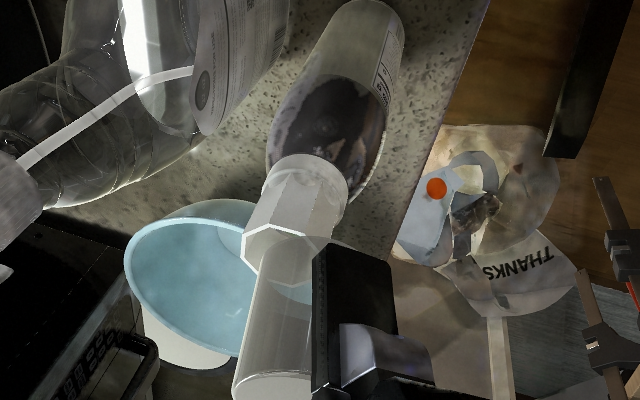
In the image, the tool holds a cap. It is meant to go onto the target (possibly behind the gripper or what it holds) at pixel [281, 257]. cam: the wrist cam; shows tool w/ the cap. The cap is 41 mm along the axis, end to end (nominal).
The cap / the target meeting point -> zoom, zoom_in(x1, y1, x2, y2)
zoom_in(210, 120, 490, 400)
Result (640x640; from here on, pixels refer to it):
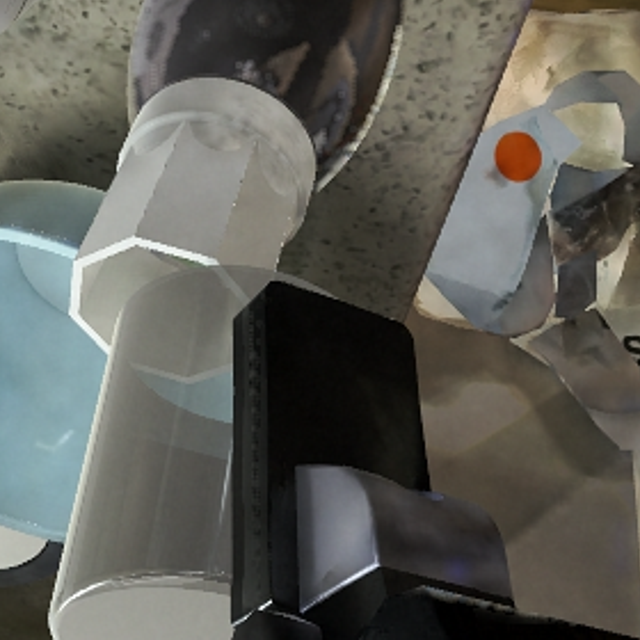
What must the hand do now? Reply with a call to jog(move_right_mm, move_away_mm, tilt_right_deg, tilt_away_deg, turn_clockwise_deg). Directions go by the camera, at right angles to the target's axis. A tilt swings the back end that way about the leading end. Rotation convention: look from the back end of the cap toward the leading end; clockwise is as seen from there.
jog(-12.5, 6.1, -6, -2, 0)
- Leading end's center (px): (243, 354)
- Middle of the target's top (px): (163, 314)
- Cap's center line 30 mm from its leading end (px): (212, 560)
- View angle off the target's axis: 49.4 deg
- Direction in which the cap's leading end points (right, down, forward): [0.11, -0.68, 0.72]
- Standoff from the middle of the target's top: 7.3 mm
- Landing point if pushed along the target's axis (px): (254, 315)
